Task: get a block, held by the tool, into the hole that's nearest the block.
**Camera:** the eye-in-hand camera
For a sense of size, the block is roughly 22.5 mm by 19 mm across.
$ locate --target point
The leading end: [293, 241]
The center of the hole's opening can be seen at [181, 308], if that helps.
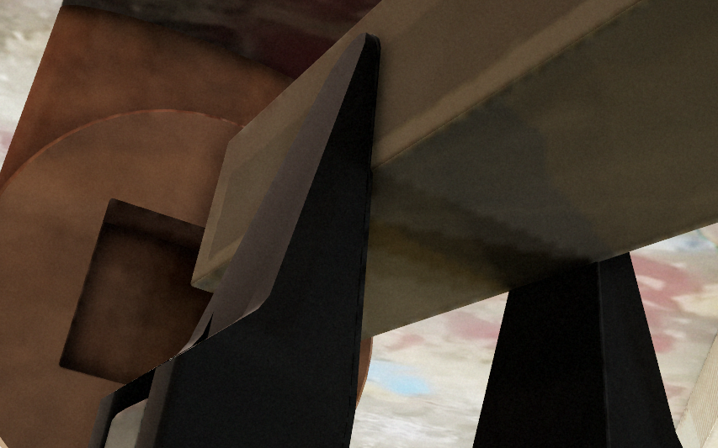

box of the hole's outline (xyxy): [57, 197, 292, 419]
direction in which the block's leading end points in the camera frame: [-0.42, 0.29, 0.86]
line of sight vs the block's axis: 27 deg
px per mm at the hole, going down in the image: 7.3
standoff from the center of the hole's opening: 20.8 mm
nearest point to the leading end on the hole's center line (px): [225, 279]
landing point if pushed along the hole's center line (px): [243, 273]
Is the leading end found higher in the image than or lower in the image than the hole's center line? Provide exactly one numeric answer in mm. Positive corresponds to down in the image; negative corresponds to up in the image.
-5.4
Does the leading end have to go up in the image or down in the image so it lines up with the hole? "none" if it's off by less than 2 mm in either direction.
down
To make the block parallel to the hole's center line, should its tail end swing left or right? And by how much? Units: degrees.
left, 3 deg
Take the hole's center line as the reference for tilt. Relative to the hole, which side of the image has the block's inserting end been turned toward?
Left
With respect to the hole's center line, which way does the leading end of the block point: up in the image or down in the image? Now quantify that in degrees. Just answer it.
down, 1 deg
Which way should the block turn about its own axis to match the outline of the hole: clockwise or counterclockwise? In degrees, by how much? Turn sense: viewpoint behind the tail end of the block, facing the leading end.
0 deg
